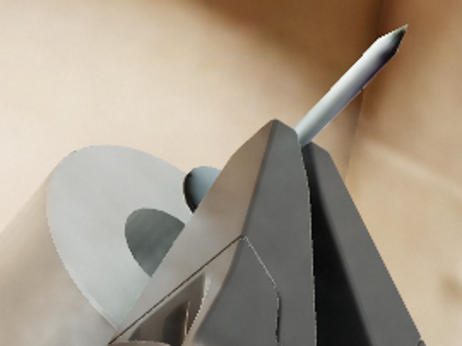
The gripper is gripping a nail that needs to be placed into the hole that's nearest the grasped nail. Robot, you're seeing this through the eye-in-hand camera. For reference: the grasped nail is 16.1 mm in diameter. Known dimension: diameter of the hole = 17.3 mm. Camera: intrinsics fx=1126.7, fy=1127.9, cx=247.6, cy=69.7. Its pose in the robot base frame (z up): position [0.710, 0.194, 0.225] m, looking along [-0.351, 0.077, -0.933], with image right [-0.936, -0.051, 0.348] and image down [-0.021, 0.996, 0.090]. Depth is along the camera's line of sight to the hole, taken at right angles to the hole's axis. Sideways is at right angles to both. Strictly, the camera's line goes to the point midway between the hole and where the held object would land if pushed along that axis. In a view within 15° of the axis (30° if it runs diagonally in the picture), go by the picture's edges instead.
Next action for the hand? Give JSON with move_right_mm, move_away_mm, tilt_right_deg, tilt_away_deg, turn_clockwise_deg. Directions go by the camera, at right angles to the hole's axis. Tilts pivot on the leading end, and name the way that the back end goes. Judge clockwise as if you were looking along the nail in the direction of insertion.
{"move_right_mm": -1.7, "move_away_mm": 0.2, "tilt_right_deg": 0, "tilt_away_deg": -1, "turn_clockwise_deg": 0}

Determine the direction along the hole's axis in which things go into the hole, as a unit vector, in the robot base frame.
[0.41, 0.74, -0.53]

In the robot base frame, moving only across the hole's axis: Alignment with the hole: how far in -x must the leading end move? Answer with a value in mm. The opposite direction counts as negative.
-1.0

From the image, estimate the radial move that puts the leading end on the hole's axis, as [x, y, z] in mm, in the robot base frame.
[1.0, -1.2, -0.8]

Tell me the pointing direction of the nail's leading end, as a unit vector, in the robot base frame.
[0.41, 0.74, -0.52]
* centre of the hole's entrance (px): [171, 252]
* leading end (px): [222, 214]
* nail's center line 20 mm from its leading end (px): [307, 125]
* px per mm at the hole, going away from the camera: 3.7
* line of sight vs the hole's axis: 56°
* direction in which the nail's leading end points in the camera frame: [-0.61, 0.68, 0.40]
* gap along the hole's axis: 11.1 mm
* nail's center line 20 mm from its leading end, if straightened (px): [308, 126]
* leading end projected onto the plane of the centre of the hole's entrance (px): [179, 260]
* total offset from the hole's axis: 1.7 mm
